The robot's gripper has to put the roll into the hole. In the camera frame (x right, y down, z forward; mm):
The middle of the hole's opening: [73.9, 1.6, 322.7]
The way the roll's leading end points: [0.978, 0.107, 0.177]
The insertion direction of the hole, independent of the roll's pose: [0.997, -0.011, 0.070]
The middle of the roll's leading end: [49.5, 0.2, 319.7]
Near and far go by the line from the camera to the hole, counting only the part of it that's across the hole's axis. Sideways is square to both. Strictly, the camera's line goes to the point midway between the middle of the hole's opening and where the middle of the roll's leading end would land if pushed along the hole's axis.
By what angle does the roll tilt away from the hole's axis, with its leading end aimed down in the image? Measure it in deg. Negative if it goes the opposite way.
7
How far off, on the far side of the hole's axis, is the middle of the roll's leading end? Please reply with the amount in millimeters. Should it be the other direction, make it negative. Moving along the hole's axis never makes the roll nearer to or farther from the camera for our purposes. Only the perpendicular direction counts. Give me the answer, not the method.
-1.3
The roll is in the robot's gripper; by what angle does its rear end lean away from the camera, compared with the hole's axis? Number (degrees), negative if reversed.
-6
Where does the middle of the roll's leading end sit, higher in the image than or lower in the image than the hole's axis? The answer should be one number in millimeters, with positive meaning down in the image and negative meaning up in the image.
-1.6
